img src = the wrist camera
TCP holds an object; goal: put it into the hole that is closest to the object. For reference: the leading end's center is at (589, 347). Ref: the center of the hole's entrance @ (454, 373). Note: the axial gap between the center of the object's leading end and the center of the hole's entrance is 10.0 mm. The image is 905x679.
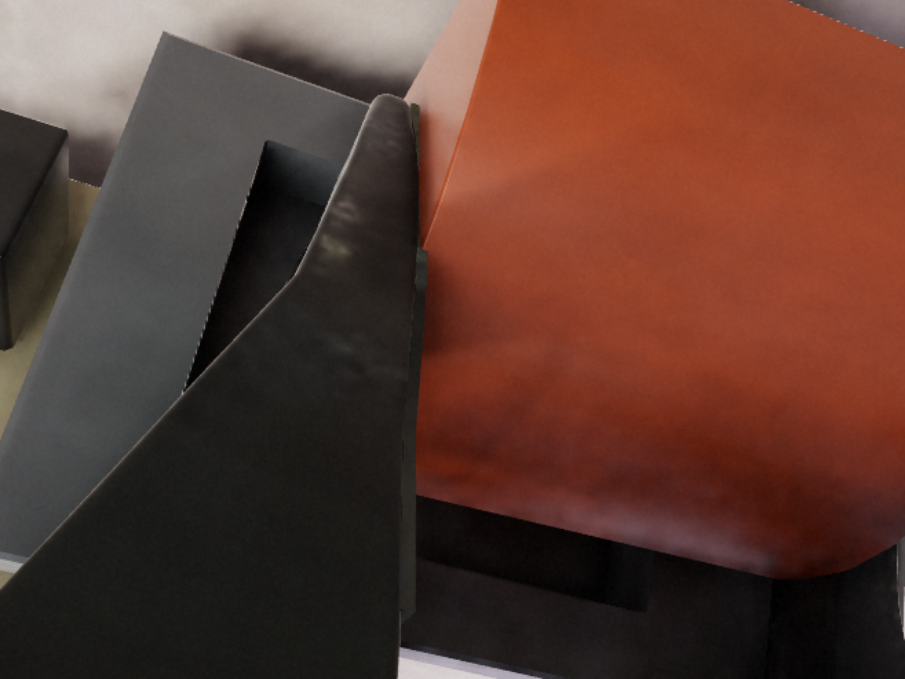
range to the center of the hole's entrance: 12.1 cm
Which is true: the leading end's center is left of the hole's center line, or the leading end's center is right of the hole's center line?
right
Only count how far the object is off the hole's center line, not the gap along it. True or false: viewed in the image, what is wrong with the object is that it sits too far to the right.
True
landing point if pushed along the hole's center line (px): (555, 369)
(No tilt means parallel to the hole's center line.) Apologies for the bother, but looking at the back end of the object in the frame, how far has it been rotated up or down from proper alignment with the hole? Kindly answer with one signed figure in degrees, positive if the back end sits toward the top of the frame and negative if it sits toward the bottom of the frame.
-2°
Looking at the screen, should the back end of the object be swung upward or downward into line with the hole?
upward
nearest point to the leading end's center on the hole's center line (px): (481, 350)
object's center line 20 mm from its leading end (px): (677, 296)
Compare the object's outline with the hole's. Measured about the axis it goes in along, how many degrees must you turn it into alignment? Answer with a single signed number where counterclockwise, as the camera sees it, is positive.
-2 degrees
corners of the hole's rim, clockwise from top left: (266, 139), (690, 282), (646, 614), (148, 492)
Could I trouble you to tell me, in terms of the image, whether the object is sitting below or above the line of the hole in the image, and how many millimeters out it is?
Above, 1.7 mm
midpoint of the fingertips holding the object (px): (633, 233)
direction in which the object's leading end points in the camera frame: [-0.36, 0.30, 0.89]
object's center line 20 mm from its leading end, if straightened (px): (675, 291)
